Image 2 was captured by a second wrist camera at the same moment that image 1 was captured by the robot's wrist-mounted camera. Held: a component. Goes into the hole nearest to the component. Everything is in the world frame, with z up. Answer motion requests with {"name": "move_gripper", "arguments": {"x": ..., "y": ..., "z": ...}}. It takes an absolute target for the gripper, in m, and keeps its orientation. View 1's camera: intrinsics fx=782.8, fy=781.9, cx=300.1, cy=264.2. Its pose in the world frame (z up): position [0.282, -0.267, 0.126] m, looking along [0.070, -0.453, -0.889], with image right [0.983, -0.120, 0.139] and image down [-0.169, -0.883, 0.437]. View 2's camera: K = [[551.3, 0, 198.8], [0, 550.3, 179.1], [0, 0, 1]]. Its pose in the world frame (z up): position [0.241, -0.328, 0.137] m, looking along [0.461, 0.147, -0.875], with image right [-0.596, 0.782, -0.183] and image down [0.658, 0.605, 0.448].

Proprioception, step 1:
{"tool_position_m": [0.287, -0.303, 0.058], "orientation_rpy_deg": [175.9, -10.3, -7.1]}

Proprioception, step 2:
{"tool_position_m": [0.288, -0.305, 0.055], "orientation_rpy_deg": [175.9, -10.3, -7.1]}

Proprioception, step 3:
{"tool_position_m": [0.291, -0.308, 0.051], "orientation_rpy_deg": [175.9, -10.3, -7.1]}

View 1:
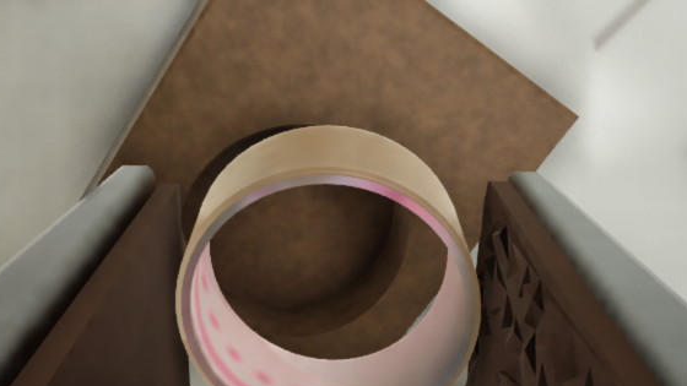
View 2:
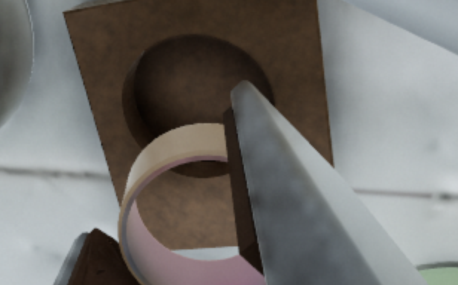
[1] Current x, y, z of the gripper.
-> [0.291, -0.308, 0.051]

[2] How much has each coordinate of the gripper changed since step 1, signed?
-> [0.004, -0.005, -0.007]
